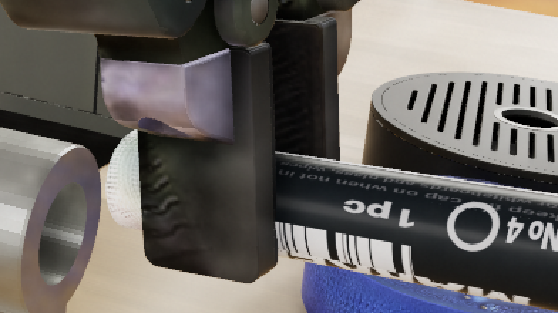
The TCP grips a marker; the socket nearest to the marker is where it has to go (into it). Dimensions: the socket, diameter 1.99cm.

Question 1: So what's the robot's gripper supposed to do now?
Swing the marker's tail end 15° away from the viewer, pivoting on its leading end. Shift the marker 13 mm toward the bottom of the picture and 9 mm away from the viewer. Then slide it straight in.
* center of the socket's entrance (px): [63, 233]
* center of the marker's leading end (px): [135, 178]
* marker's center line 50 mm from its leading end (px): [390, 223]
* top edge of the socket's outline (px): [76, 182]
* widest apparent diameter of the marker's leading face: 101 px
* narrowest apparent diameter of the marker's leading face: 57 px
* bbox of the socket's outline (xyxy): [38, 182, 86, 285]
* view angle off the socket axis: 67°
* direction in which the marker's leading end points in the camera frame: [-0.85, -0.14, 0.50]
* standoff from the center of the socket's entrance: 15 mm
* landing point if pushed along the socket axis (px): [62, 162]
